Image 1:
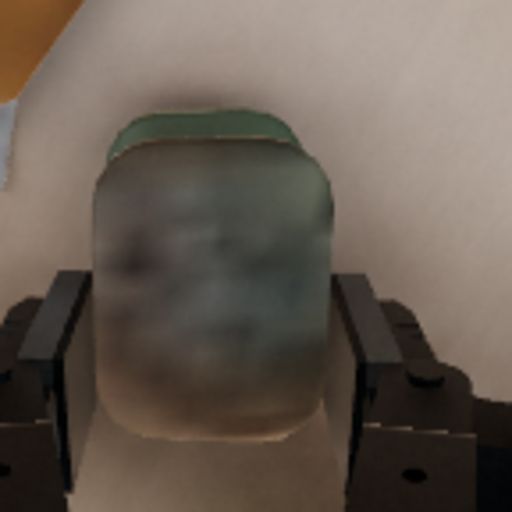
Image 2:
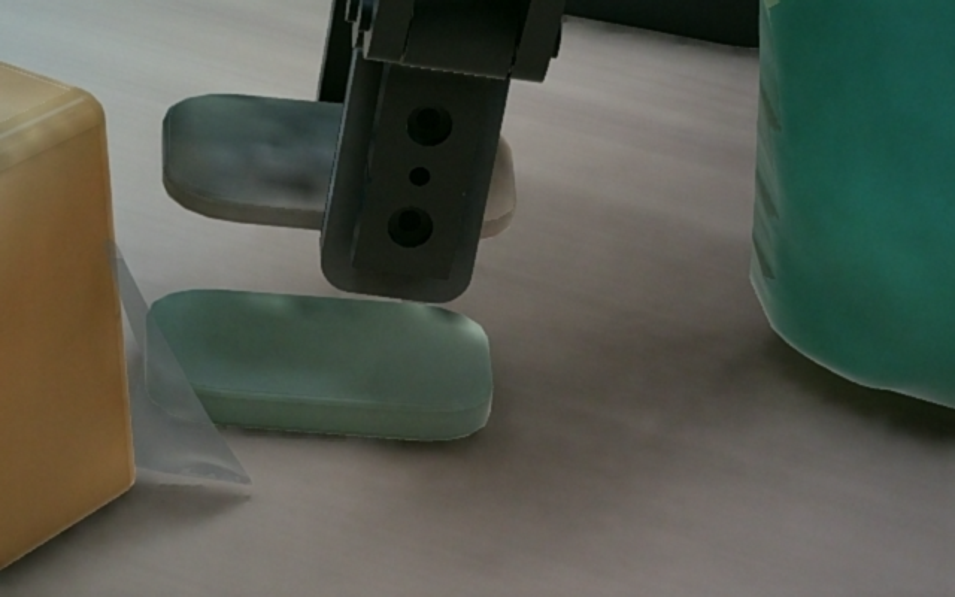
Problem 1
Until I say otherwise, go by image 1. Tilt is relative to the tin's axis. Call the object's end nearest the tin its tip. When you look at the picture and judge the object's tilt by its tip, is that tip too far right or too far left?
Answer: The tip is too far right.
